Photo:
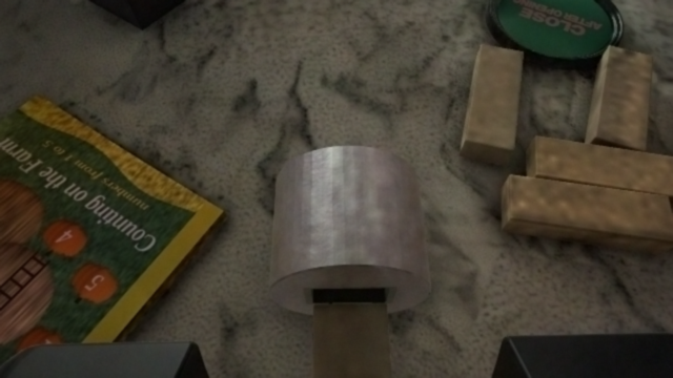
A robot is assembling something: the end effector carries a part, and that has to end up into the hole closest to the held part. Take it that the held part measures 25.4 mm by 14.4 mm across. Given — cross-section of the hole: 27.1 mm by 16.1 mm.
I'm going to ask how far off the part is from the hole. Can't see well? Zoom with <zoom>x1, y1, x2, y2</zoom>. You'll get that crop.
<zoom>270, 228, 420, 378</zoom>
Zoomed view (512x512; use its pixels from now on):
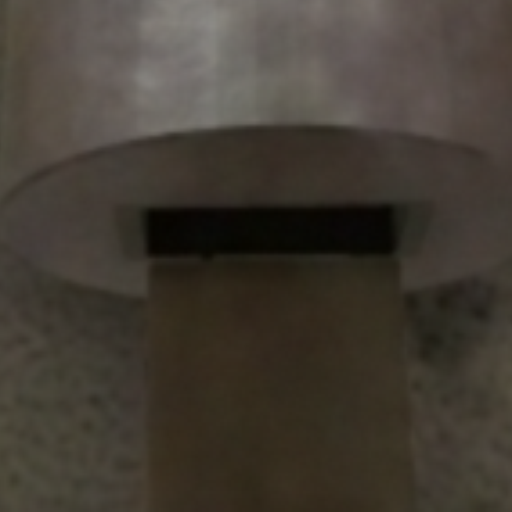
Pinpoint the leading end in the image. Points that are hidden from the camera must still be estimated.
(274, 276)
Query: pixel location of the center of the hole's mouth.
(273, 232)
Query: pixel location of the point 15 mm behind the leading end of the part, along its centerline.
(278, 426)
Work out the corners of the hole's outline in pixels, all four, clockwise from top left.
(138, 208), (411, 205), (397, 253), (146, 256)
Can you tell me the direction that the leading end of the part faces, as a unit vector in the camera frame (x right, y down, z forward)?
[-0.01, -0.85, 0.52]
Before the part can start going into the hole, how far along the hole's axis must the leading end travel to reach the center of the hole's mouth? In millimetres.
4 mm
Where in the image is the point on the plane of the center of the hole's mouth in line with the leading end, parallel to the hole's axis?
(273, 240)
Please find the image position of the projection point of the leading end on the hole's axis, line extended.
(274, 269)
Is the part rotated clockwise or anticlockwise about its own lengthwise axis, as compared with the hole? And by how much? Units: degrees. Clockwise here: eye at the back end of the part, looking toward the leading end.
2° anticlockwise
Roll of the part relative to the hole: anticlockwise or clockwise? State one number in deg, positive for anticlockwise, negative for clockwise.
2
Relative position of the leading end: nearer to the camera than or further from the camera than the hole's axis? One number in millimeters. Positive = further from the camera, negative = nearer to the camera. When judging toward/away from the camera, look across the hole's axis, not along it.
3
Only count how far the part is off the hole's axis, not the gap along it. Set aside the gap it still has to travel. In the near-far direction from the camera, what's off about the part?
It's too far from the camera.
